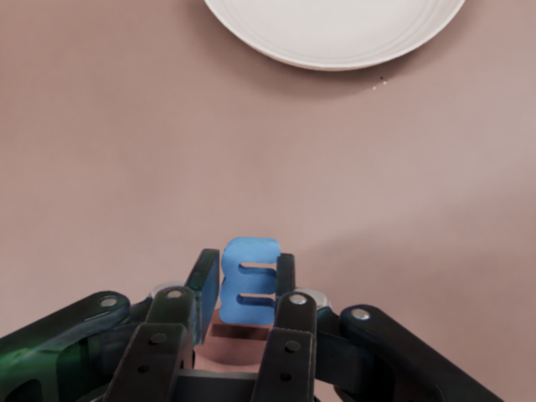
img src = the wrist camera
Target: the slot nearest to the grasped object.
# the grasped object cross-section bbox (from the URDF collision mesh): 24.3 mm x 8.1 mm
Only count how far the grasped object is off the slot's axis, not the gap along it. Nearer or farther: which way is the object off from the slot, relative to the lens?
Nearer

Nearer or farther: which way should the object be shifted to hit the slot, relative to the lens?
Farther

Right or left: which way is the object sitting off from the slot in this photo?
right

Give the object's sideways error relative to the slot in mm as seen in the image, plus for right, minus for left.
+3.0 mm
